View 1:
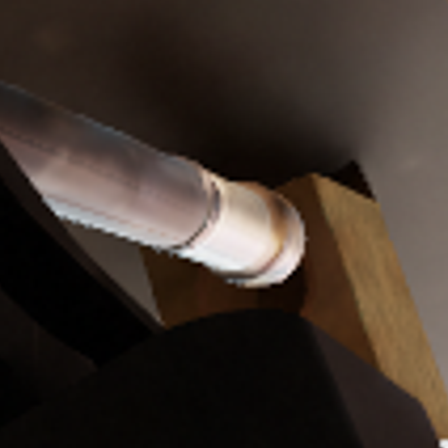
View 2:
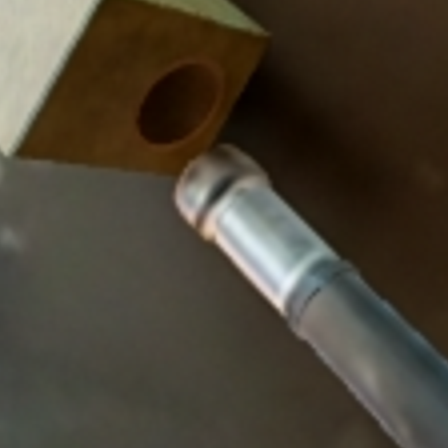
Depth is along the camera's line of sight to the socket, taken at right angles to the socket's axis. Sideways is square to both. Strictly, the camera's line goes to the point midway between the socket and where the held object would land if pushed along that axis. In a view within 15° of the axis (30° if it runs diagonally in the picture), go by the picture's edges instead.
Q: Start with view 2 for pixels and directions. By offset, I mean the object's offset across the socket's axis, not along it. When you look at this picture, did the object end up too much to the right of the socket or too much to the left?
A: left

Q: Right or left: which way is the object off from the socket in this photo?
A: It's off to the left.

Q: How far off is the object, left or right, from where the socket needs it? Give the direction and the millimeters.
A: 4.9 mm left

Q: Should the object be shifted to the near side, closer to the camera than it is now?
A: Yes

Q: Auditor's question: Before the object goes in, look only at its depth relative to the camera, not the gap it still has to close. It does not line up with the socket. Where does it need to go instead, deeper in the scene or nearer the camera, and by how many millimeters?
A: Nearer the camera, 5.6 mm

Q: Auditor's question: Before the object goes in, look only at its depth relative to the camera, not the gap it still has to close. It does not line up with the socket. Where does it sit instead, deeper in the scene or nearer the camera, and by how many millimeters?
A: Deeper in the scene, 5.6 mm
